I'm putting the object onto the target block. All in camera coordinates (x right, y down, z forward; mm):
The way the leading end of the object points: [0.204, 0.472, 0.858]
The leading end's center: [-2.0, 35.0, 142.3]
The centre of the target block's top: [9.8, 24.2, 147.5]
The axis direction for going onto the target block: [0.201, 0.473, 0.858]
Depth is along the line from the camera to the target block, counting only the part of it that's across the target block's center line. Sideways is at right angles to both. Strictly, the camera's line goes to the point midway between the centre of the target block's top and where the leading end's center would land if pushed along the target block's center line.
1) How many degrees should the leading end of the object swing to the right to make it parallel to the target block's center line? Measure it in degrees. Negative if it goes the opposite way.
0
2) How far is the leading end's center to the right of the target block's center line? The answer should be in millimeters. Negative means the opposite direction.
-16.1
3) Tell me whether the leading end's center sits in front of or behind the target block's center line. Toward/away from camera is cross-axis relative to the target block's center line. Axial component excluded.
in front
